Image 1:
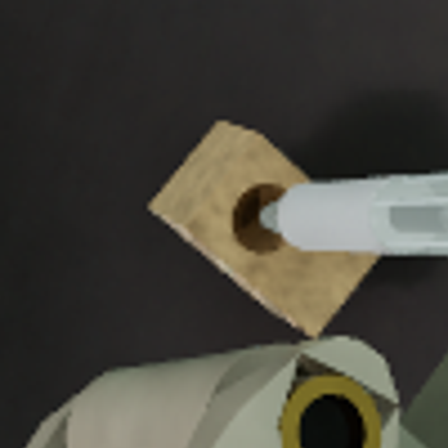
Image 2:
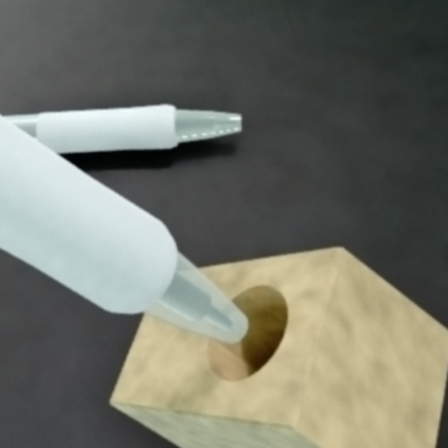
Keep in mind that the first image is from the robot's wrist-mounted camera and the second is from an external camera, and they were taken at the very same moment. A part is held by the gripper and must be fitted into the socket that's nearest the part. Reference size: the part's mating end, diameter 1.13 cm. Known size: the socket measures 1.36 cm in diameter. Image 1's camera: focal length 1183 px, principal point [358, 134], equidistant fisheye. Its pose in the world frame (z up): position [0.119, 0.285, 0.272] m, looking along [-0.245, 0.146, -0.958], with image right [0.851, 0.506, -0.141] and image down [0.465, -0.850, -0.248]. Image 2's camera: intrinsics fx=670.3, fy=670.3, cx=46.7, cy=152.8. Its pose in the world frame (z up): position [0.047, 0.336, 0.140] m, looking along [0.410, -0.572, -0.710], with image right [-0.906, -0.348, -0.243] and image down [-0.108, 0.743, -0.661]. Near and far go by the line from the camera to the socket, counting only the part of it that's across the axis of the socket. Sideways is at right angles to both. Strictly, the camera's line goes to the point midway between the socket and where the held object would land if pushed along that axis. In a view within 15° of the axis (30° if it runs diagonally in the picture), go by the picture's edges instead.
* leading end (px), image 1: [270, 217]
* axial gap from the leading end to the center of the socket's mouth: 0.002 m
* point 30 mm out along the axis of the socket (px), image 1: [336, 252]
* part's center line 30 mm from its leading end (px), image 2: [59, 219]
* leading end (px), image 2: [234, 327]
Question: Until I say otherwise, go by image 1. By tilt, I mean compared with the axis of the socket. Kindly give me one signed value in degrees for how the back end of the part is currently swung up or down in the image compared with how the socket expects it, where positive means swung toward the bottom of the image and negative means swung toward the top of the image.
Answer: -9°
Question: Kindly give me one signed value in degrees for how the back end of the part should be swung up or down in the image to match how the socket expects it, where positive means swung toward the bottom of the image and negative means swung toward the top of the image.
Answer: +9°
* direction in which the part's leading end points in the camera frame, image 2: [0.75, 0.50, 0.44]
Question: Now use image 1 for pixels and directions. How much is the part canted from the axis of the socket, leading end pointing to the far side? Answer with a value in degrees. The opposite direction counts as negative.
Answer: 7
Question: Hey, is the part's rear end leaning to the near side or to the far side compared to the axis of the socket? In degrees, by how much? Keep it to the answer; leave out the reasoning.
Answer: near side, 7°
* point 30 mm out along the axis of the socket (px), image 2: [63, 204]
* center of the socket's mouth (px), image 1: [265, 218]
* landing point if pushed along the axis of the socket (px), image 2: [246, 336]
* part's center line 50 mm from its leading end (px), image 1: [389, 215]
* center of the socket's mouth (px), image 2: [245, 331]
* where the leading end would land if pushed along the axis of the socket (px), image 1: [265, 214]
